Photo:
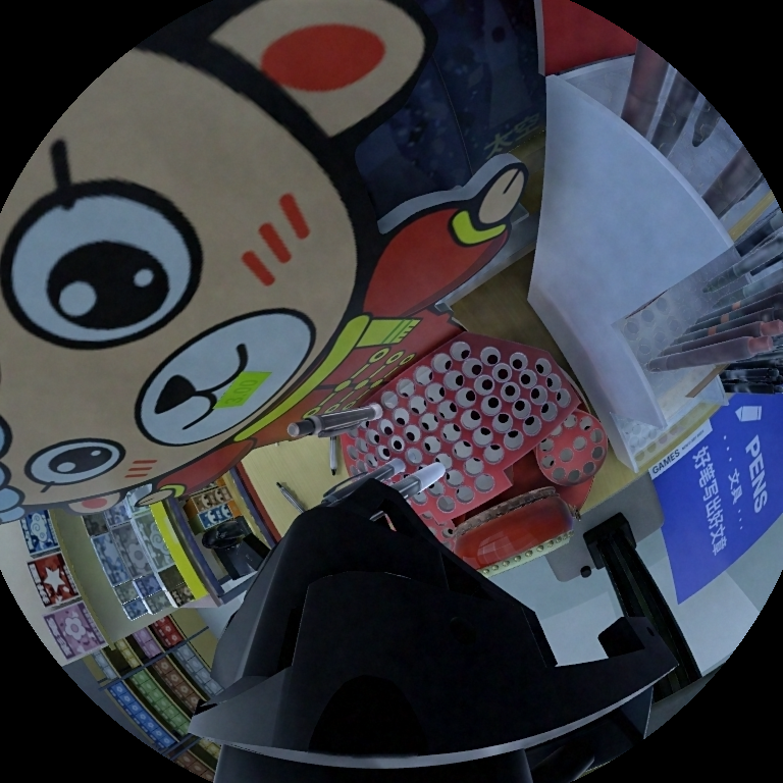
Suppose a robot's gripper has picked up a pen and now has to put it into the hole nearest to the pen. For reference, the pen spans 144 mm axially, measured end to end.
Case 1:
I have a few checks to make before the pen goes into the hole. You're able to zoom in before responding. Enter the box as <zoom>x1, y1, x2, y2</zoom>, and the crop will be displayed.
<zoom>420, 410, 530, 520</zoom>
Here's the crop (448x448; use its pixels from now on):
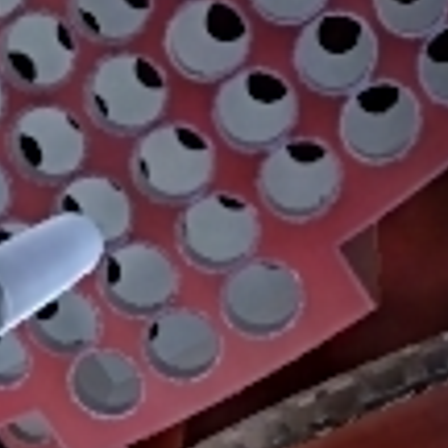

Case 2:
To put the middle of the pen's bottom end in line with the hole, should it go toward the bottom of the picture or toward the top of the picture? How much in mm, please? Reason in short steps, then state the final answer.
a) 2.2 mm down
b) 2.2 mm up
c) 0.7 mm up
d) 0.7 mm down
Leading end at [95, 229], hole at [92, 212]
Gap along the axis ≈ 2.6 mm
Pushed straight in, it lands at [99, 225]
Its miss has a component of 12.0 px toward the bottom of the picture
Scale that way ≈ 5.5 px/mm
Offset = 12.0 / 5.5 = 2.2 mm
Answer: b

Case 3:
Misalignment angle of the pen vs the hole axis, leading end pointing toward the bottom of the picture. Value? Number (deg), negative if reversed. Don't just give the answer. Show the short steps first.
Leading end at [95, 229]
30 mm back along its center line: [39, 264]
If it were straight, that would be at [53, 286]
The difference has a component of 20.3 px toward the top of the picture
At about 6.3 px/mm, that's 20.3 / 6.3 = 3.2 mm
Its tail end leans asin(3.2 / 30) = 6° that way, so its leading end points toward the bottom of the picture
Answer: +6

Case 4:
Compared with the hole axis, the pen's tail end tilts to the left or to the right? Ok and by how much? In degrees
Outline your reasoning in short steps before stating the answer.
Leading end at [95, 229]
30 mm back along its center line: [39, 264]
If it were straight, that would be at [53, 286]
The difference has a component of 15.5 px to the left
At about 6.57 px/mm, that's 15.5 / 6.57 = 2.4 mm
Its tail end leans asin(2.4 / 30) = 5° that way, so its leading end points to the right
Answer: left, 5°
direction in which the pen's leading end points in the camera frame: [0.44, 0.06, 0.89]
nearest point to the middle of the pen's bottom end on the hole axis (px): [89, 216]
